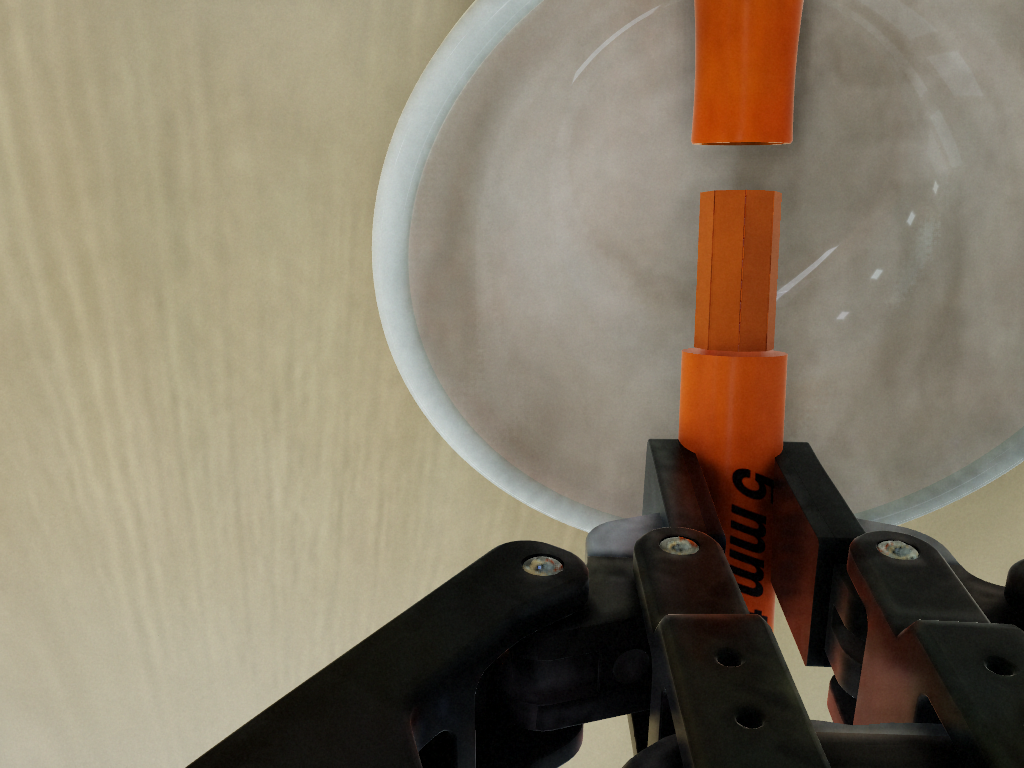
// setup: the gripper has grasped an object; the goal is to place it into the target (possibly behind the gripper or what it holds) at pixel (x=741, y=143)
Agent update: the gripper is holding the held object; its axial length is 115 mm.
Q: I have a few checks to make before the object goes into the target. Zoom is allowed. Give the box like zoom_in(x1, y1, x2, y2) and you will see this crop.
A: zoom_in(620, 70, 960, 410)
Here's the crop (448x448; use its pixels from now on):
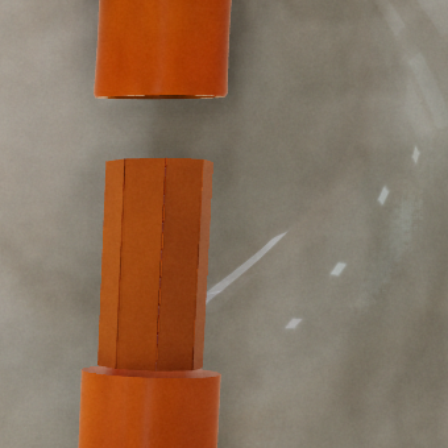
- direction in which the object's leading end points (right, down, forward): [0.02, -0.99, -0.13]

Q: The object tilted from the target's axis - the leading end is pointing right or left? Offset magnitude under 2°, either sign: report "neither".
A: neither
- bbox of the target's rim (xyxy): [104, 95, 216, 99]
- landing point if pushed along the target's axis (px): [162, 94]
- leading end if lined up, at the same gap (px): [156, 160]

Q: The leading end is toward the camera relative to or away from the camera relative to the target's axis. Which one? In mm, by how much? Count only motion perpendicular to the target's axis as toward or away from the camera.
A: Can't tell exactly from this view: probably between 14.0 mm toward and 8.0 mm away. A closer look or another angle would help.
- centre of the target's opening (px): [159, 97]

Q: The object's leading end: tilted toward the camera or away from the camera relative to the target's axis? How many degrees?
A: away, 5.1°

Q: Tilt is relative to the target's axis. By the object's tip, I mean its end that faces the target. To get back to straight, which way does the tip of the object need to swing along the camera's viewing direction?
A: Toward the camera
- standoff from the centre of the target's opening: 8.4 mm
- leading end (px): [159, 161]
